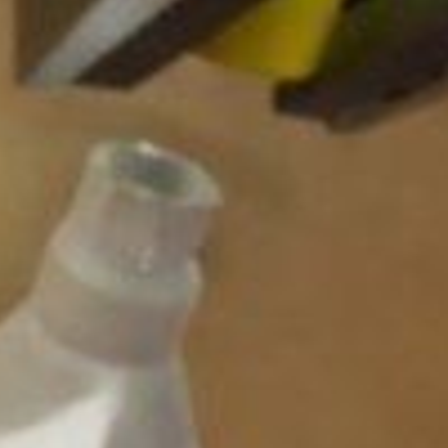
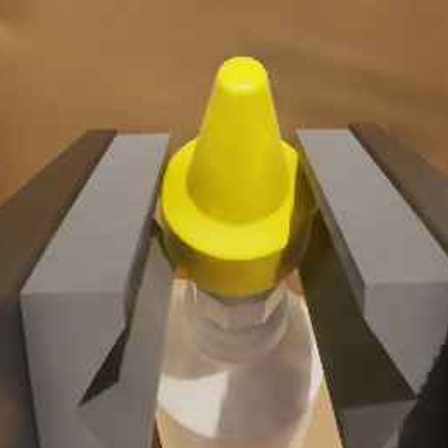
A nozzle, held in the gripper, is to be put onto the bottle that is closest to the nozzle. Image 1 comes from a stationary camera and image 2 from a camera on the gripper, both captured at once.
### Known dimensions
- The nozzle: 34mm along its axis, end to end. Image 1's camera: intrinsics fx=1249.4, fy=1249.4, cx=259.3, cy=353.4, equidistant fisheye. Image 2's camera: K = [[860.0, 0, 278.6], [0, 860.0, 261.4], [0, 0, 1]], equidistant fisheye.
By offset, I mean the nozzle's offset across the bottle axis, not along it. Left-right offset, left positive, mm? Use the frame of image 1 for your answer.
-1.7 mm
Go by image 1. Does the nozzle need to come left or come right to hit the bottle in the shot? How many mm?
Left, 1.7 mm
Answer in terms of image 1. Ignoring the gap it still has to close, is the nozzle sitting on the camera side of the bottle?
Yes
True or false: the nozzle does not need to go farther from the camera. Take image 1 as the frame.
False
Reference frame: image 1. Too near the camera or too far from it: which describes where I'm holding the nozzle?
Too near the camera.
